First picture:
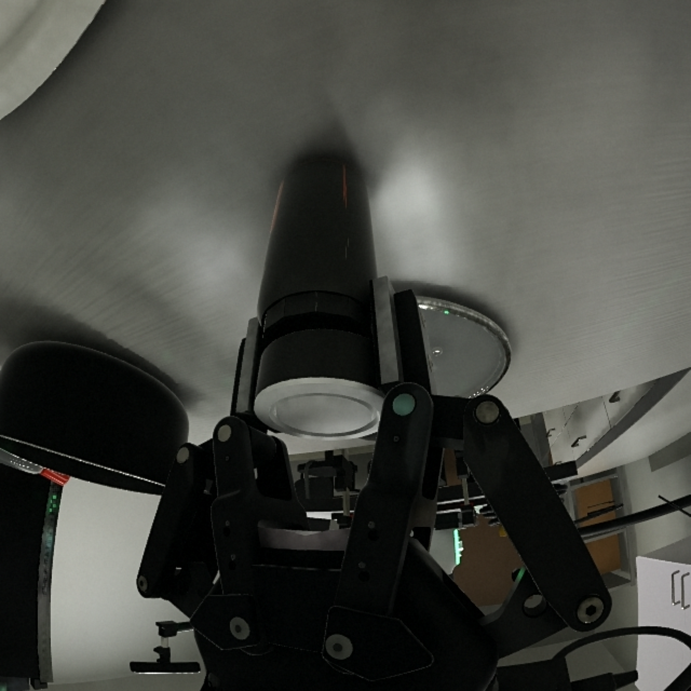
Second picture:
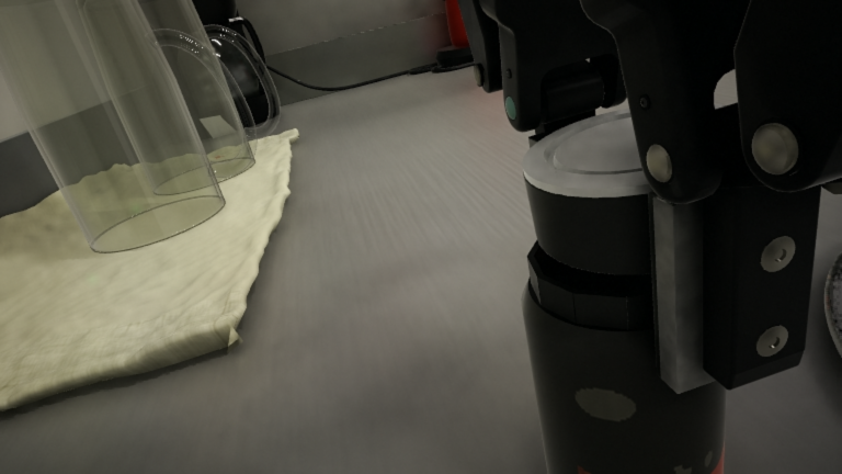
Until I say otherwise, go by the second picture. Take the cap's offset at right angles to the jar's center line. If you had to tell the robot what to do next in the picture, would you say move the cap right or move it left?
I'd say move it left.
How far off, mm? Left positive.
-4.9 mm
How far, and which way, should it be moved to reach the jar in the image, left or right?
4.9 mm left
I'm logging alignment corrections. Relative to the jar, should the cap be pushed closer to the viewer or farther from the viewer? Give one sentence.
It should be pushed closer to the viewer.
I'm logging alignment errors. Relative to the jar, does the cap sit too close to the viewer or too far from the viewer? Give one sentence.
It sits too far from the viewer.
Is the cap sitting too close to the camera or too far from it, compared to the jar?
Too far
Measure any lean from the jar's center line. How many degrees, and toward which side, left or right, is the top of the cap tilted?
3.4 degrees, left
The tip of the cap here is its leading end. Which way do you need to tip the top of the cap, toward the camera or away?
away
